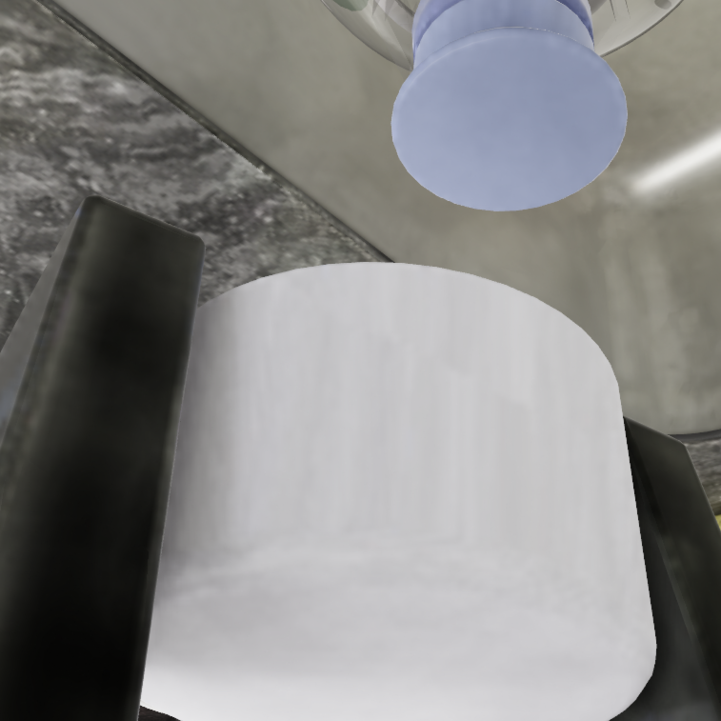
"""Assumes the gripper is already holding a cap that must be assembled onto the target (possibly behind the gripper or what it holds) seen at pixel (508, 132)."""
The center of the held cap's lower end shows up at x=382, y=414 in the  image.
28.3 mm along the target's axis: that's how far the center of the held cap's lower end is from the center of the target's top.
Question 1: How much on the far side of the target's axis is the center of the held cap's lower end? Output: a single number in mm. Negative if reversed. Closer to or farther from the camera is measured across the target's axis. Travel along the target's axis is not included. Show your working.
Leading end at x=382, y=414, target at x=508, y=132
Gap along the axis ≈ 28.3 mm
Pushed straight on, it lands at x=396, y=141
Its miss has a component of 6.7 px further from the camera
Scale that way ≈ 8.49 px/mm
Offset = 6.7 / 8.49 = 0.8 mm
So: 0.8
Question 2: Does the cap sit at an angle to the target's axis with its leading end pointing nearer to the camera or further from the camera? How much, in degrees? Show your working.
Leading end at x=382, y=414
10 mm back along its center line: x=376, y=553
If it were straight, that would be at x=374, y=554
The difference has a component of 1.2 px nearer to the camera
At about 6.93 px/mm, that's 1.2 / 6.93 = 0.2 mm
Its tail end leans asin(0.2 / 10) = 1° that way, so its leading end points further from the camera
So: further, 1 deg
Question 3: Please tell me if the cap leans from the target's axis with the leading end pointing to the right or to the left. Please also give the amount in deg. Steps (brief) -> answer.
Leading end at x=382, y=414
10 mm back along its center line: x=376, y=553
If it were straight, that would be at x=374, y=554
The difference has a component of 2.0 px to the right
At about 16.15 px/mm, that's 2.0 / 16.15 = 0.1 mm
Its tail end leans asin(0.1 / 10) = 1° that way, so its leading end points to the left
So: left, 1 deg
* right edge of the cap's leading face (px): x=617, y=414
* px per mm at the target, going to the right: 11.4
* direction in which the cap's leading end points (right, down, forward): [0.04, -0.73, 0.69]
